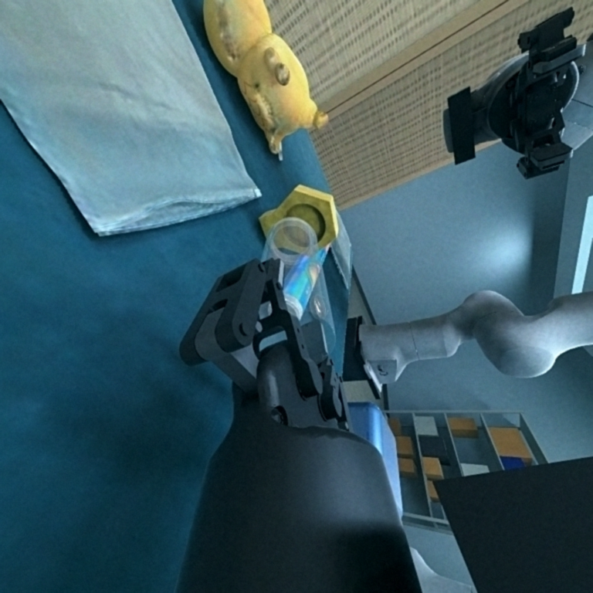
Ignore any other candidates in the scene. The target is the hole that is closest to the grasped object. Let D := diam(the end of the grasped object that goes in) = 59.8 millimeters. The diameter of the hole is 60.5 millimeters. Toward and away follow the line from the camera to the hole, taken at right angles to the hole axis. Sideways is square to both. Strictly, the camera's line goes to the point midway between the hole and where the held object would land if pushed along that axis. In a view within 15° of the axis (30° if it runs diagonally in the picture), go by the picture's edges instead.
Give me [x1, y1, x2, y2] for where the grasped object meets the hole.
[160, 130, 370, 340]
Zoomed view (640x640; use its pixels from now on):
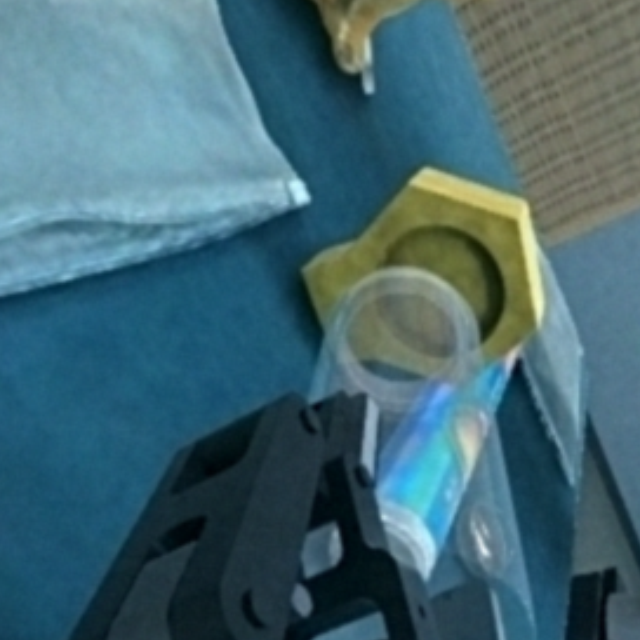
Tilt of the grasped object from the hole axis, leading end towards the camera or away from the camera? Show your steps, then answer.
Leading end at (402, 328)
50 mm back along its center line: (401, 377)
If it were straight, that would be at (371, 377)
The difference has a component of 14.0 px towards the camera
At about 2.15 px/mm, that's 14.0 / 2.15 = 6.5 mm
Its rear end leans asin(6.5 / 50) = 7° that way, so its leading end points away from the camera
So: Away
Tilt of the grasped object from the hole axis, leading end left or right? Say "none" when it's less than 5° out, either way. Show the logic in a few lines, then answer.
Leading end at (402, 328)
50 mm back along its center line: (401, 377)
If it were straight, that would be at (371, 377)
The difference has a component of 25.3 px right
At about 2.51 px/mm, that's 25.3 / 2.51 = 10.1 mm
Its rear end leans asin(10.1 / 50) = 12° that way, so its leading end points left
So: Left
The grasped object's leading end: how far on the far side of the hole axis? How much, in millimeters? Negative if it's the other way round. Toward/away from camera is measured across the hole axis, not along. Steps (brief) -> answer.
Leading end at (402, 328), hole at (437, 295)
Gap along the axis ≈ 6.8 mm
Pushed straight in, it lands at (406, 322)
Its miss has a component of 40.6 px away from the camera
Scale that way ≈ 2.03 px/mm
Offset = 40.6 / 2.03 = 20.0 mm
So: 20.0
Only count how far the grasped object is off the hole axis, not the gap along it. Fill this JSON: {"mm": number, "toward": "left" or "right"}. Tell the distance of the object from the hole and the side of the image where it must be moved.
{"mm": 5.7, "toward": "right"}
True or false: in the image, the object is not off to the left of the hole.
False
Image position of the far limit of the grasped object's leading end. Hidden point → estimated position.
(374, 379)
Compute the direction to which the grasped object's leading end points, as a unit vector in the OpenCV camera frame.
[-0.01, -0.61, 0.79]
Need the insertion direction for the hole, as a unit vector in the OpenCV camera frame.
[0.23, -0.60, 0.76]
